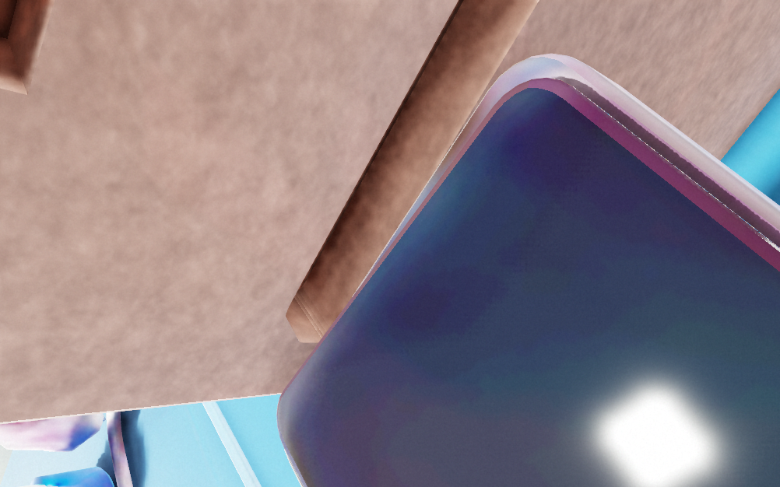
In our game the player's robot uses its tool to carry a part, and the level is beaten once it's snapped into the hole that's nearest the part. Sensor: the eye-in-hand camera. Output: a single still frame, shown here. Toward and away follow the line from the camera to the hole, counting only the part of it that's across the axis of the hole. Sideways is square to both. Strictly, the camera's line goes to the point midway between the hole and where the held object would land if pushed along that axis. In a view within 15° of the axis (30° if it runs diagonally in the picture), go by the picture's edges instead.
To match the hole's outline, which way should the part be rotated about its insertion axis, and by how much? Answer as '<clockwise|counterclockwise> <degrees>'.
clockwise 2

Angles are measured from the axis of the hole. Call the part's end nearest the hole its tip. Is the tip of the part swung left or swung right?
It's swung right.

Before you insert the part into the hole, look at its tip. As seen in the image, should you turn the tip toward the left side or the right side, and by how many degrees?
The left side, 3 degrees

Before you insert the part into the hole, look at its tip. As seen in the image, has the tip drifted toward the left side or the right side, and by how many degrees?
The right side, 3 degrees

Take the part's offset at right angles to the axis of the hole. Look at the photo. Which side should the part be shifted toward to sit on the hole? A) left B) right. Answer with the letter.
B

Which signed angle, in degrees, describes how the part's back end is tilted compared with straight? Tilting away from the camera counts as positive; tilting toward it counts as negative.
+5°
